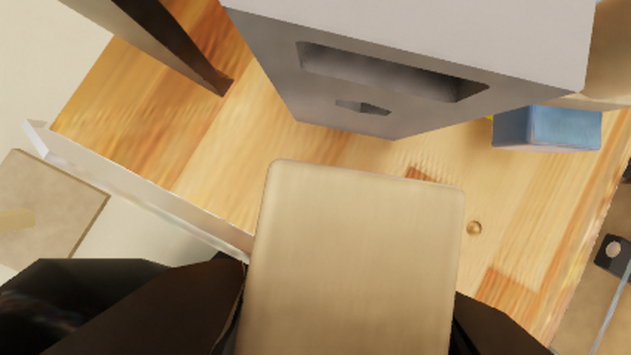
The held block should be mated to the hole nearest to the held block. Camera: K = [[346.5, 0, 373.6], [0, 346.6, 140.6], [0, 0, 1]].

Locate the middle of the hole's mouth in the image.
(387, 77)
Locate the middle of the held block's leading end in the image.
(367, 173)
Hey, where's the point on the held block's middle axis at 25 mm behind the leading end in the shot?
(342, 335)
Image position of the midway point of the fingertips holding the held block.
(334, 344)
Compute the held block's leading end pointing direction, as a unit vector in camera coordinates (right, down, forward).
[0.15, -0.98, 0.13]
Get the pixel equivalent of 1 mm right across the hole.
5.8
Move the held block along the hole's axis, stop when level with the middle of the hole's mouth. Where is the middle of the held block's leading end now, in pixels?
(386, 73)
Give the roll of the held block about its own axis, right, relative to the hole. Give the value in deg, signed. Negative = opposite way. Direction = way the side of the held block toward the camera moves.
-5
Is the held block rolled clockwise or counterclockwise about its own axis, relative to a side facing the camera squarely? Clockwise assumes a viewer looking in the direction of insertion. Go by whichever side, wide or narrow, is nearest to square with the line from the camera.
Clockwise
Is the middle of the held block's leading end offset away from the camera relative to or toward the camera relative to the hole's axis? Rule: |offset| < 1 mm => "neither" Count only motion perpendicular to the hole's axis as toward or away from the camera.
Toward
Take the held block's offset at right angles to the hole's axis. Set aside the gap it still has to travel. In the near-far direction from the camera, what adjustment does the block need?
Move it farther from the camera.
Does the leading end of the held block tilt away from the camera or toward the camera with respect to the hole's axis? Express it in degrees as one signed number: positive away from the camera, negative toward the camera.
3
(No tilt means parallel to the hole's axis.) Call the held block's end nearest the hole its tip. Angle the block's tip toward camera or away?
toward
